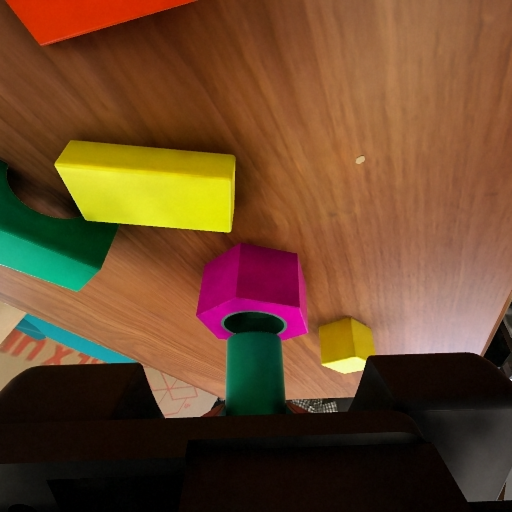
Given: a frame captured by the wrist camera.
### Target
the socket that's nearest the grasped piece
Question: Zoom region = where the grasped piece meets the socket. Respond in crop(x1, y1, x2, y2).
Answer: crop(180, 250, 350, 420)
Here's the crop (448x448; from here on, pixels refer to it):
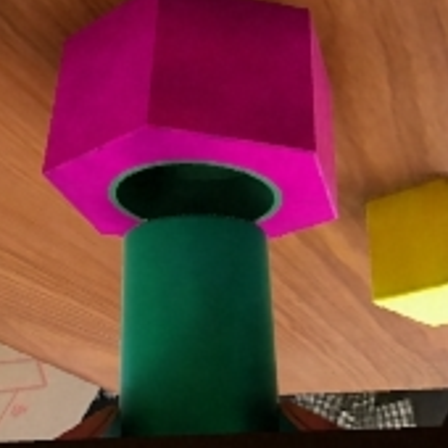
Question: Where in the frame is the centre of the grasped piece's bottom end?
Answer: x=195, y=235
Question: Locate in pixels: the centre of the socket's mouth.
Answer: x=195, y=198
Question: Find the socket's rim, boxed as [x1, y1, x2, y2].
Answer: [116, 163, 274, 228]
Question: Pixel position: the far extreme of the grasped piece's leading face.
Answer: x=194, y=254
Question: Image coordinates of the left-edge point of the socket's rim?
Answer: x=115, y=194
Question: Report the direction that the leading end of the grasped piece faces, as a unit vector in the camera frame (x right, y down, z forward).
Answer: [-0.02, -0.85, 0.52]
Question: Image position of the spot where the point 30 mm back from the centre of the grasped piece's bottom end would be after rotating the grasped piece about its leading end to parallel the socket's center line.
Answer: x=188, y=392
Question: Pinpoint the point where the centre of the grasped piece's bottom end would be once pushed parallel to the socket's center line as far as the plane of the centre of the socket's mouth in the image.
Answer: x=196, y=216
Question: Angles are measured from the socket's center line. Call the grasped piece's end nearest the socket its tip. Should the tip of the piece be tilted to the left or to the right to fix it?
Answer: The tip should be tilted to the right.
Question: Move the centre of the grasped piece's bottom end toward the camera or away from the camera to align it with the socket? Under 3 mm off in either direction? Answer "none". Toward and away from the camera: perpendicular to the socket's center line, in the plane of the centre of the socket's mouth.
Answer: Toward
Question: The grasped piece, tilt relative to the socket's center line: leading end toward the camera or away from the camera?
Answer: Toward
